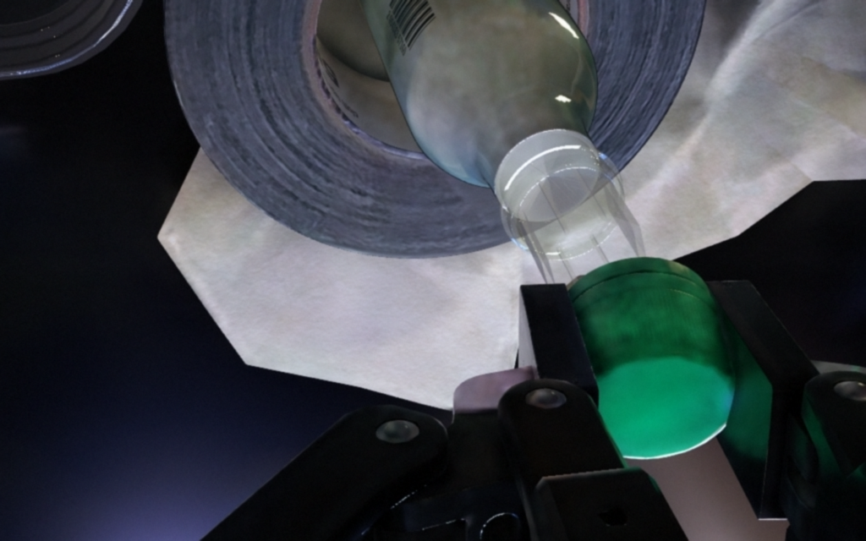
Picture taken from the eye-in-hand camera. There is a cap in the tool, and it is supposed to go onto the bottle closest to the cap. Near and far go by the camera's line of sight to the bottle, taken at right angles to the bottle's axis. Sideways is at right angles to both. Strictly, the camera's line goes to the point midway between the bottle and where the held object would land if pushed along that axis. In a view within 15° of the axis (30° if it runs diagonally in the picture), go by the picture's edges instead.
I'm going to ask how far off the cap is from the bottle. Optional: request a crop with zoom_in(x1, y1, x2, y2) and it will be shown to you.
zoom_in(426, 80, 866, 520)
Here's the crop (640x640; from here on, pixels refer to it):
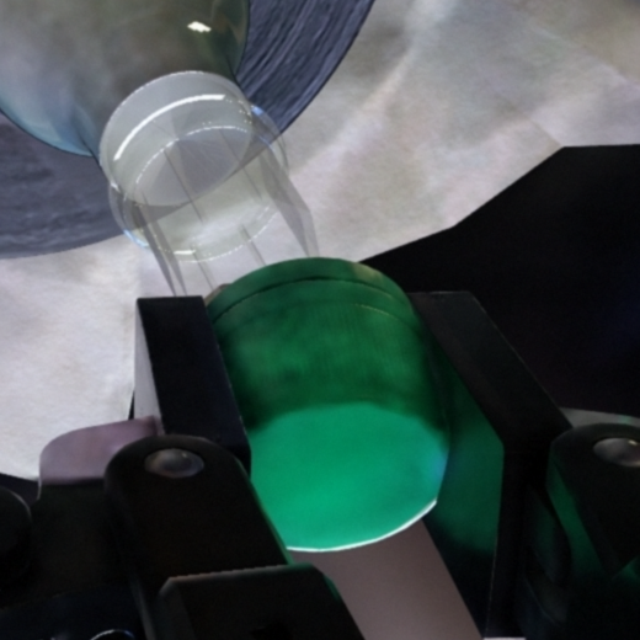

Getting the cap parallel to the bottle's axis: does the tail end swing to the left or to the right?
right

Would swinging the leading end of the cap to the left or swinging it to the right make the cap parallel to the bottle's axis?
left

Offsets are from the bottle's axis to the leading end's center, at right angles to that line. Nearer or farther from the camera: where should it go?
farther

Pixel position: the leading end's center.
(302,339)

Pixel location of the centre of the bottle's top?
(244,262)

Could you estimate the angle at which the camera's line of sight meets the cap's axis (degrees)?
45.6

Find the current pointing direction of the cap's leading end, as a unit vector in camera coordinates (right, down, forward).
[-0.01, -0.67, 0.74]

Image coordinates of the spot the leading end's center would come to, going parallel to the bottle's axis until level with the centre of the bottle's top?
(230,215)

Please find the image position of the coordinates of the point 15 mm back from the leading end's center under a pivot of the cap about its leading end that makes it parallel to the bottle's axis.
(353,430)
